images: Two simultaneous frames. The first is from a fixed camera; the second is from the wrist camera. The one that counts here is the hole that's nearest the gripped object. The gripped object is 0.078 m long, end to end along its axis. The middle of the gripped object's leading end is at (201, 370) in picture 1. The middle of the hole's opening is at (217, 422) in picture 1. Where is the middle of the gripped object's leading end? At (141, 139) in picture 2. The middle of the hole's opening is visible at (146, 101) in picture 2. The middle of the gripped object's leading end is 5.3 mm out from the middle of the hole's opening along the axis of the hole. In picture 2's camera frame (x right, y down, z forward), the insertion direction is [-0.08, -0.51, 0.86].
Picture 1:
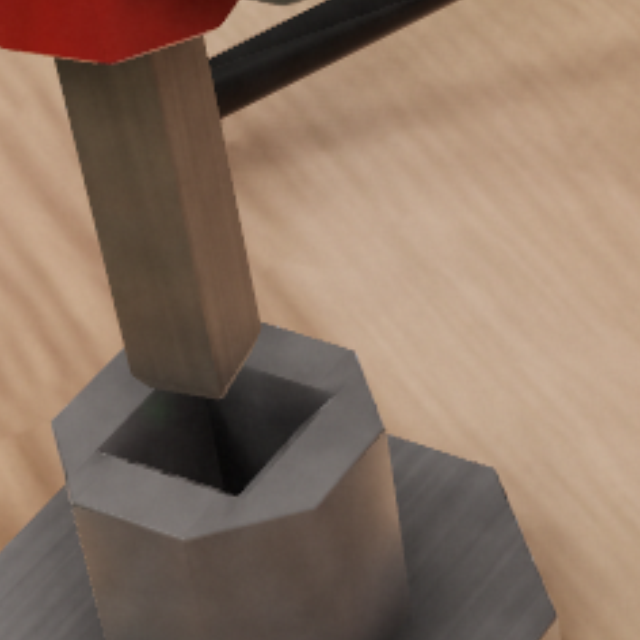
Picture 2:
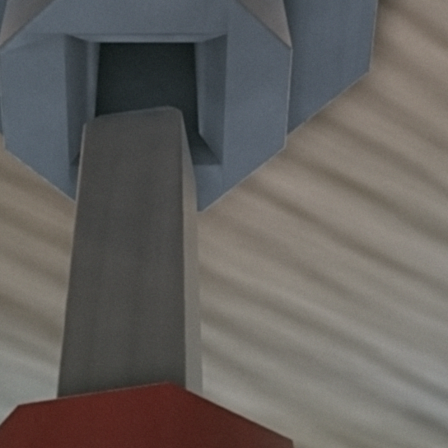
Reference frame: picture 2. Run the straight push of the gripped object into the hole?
Not yet. Turn the gripped object 10.3 degrees clockwise, as seen from its back end. Then guide it straight in.
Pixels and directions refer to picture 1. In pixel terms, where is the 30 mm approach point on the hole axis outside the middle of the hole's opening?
(152, 98)
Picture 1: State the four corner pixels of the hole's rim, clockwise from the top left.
(195, 355), (325, 397), (240, 493), (105, 449)
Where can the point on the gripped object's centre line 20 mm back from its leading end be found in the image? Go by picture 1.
(153, 155)
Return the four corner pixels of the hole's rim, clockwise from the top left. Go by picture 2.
(71, 38), (220, 39), (216, 159), (75, 160)
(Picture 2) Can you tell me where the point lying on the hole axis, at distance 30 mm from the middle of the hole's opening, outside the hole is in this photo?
(143, 366)
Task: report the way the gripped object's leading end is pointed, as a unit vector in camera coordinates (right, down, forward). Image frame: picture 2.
[-0.07, -0.52, 0.85]
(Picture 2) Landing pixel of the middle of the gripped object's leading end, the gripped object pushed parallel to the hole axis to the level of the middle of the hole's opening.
(141, 103)
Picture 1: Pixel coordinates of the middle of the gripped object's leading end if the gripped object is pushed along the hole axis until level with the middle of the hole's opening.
(211, 422)
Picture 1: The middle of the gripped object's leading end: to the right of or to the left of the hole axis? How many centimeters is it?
left, 0.04 cm
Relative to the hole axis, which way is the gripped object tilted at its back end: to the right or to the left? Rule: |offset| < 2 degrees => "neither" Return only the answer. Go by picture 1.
neither
